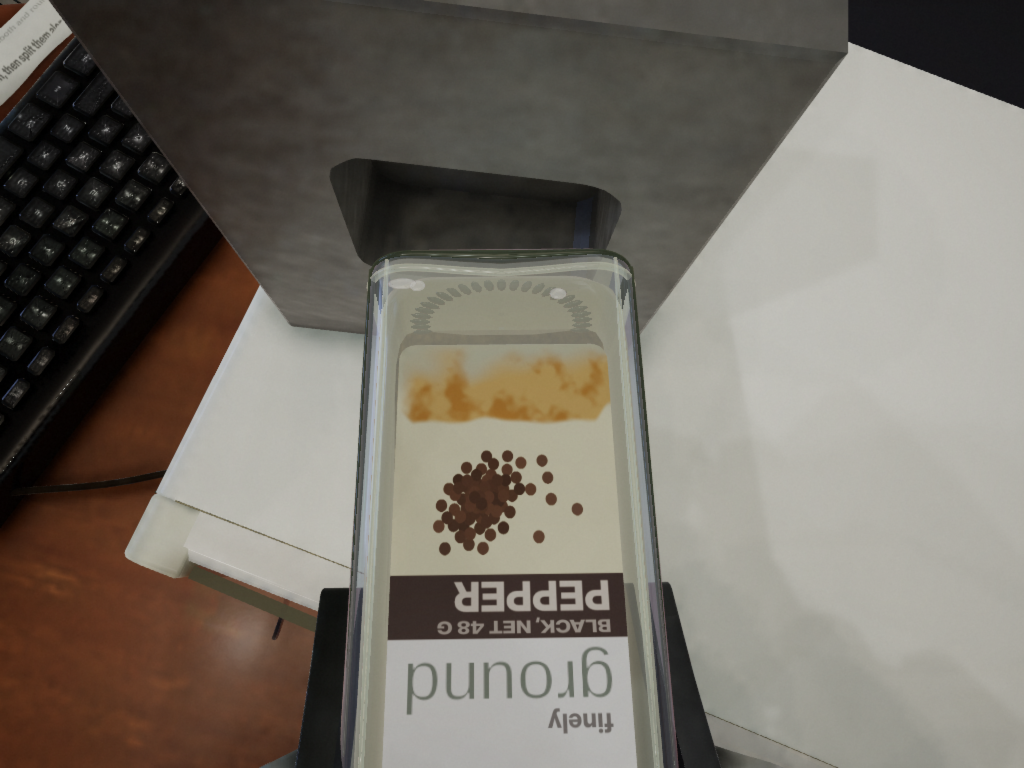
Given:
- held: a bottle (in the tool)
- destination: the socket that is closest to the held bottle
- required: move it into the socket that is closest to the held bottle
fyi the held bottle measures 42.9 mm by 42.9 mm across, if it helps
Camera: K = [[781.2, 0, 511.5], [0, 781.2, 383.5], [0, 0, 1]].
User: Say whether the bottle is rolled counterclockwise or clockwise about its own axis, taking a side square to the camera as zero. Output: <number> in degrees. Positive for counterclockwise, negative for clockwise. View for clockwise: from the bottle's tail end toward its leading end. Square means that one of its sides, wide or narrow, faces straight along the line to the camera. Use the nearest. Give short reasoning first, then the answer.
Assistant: Across its leading end, its midline runs from (382, 308) to (618, 306)
Square to the camera, that would run from (382, 309) to (618, 305)
So it's rolled about 1° clockwise
So: -1

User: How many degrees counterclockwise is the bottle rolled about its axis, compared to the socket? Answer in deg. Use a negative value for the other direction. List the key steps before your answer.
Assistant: Across its leading end, its midline runs from (382, 308) to (618, 306)
Matched to the socket, that would run from (382, 305) to (617, 308)
So it's rolled about 3° counterclockwise
So: 3

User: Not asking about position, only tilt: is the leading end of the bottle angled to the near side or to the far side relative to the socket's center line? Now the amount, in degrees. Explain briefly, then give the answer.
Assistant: If it were straight, the bottle would be seen about 71° from end-on
It's seen about 61° from end-on
Its tail end leans 71 - 61 = 10° to the near side, so its leading end points to the far side
So: 10° to the far side

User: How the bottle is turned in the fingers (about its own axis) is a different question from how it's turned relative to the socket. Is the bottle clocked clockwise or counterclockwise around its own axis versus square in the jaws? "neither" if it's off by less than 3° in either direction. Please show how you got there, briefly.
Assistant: Across its leading end, its midline runs from (382, 308) to (618, 306)
Square in the fingers, that would run from (382, 306) to (618, 307)
So it's rolled about 2° counterclockwise
So: neither

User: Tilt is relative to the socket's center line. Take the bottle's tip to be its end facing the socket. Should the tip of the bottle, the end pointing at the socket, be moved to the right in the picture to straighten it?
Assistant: Yes

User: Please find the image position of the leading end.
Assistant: (501, 307)

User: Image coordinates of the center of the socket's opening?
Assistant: (475, 236)

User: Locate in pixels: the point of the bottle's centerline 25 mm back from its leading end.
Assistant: (503, 440)

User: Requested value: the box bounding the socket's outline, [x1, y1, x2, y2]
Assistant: [320, 153, 631, 295]

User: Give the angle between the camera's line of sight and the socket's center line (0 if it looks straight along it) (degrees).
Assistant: 66

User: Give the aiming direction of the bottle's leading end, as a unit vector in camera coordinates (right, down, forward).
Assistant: [-0.02, -0.92, 0.39]

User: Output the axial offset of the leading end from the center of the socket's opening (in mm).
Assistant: 12.9

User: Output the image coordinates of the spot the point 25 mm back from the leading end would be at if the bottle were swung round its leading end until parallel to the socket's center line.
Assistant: (486, 445)

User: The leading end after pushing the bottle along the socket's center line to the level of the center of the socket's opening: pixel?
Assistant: (508, 240)

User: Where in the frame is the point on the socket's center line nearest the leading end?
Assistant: (467, 303)

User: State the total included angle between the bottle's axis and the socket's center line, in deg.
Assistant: 12
